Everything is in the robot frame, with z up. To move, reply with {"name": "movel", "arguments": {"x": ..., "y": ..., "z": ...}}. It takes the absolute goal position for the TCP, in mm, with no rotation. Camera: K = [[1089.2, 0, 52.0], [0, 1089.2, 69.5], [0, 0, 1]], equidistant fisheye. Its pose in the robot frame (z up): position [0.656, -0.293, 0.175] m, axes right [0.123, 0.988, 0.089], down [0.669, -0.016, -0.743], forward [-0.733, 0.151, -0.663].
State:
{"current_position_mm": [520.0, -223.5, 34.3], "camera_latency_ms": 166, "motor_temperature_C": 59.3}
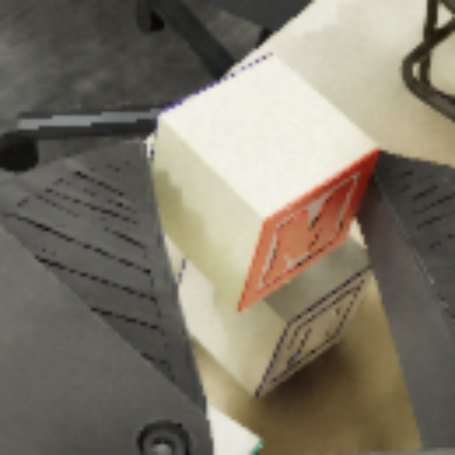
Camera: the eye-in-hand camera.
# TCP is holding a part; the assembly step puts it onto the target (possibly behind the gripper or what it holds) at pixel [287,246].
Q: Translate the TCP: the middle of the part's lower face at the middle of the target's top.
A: {"name": "movel", "arguments": {"x": 516.8, "y": -210.3, "z": 23.1}}

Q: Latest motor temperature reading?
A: 59.3 C

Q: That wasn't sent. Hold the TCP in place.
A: {"name": "movel", "arguments": {"x": 520.0, "y": -223.5, "z": 34.3}}
